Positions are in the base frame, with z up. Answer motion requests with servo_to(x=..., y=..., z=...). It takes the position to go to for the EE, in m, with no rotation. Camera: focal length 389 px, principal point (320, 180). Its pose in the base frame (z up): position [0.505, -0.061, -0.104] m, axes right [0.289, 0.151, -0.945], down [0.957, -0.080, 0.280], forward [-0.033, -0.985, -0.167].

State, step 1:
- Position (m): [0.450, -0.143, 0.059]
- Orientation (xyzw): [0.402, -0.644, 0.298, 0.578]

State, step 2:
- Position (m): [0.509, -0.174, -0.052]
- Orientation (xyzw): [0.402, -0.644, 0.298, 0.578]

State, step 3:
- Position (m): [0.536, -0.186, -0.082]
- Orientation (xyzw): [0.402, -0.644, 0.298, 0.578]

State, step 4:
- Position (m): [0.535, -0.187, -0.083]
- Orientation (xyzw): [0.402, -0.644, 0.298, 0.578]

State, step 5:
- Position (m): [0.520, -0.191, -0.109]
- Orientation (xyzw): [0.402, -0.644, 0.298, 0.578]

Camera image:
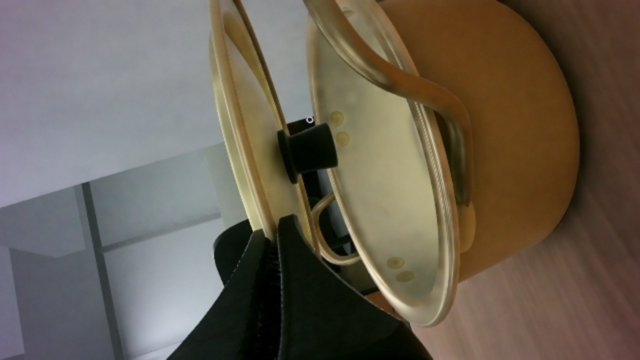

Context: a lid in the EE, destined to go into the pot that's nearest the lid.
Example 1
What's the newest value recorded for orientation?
[0.402, -0.644, 0.298, 0.578]
